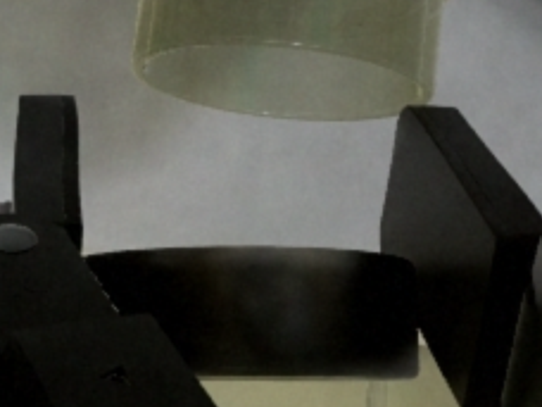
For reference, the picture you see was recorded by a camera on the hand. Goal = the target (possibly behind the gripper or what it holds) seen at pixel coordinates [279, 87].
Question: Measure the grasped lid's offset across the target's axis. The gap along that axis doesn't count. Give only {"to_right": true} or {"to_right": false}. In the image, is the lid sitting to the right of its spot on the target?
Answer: {"to_right": false}
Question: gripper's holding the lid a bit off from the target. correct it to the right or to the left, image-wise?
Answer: to the right
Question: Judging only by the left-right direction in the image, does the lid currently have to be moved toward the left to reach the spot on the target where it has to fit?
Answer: No
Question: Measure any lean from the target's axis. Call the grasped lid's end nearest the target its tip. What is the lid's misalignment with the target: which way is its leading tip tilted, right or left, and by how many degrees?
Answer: Left, 7 degrees
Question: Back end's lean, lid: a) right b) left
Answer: a
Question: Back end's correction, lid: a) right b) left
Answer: b
